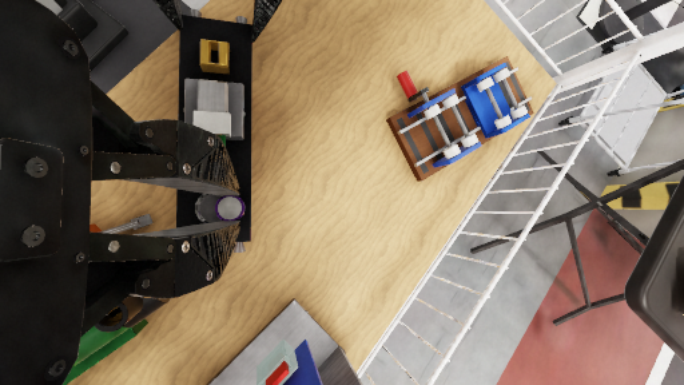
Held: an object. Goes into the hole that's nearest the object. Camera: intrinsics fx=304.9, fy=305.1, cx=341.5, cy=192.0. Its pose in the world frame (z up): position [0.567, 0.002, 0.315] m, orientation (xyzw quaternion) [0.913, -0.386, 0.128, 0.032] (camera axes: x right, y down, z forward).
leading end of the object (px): (231, 208)
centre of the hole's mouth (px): (213, 208)
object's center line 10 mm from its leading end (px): (229, 208)
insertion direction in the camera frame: [-0.26, 0.04, 0.97]
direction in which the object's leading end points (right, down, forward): [-0.27, 0.06, 0.96]

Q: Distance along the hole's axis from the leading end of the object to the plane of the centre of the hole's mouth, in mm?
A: Hard to tell when looking along the axis: probably 0 to 12 mm. A look from the side would help.
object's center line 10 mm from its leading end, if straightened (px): (229, 208)
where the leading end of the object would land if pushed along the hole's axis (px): (231, 208)

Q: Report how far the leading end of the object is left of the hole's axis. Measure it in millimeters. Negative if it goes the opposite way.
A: -11.4

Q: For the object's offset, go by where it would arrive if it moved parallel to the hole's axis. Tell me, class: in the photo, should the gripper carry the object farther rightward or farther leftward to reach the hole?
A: It should carry it farther leftward.

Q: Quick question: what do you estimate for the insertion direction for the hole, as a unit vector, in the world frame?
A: [0.00, 0.00, -1.00]

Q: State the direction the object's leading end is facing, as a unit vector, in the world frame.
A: [-0.02, -0.01, -1.00]

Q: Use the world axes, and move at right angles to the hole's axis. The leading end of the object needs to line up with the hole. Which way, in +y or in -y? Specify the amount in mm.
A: 8.3 mm +y

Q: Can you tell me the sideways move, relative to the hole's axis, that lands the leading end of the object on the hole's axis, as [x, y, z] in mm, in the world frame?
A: [-7.7, 8.3, 0.0]

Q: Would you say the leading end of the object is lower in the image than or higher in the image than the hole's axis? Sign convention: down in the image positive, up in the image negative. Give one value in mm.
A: 0.2

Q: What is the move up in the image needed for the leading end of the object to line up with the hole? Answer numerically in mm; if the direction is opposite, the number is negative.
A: 0.2
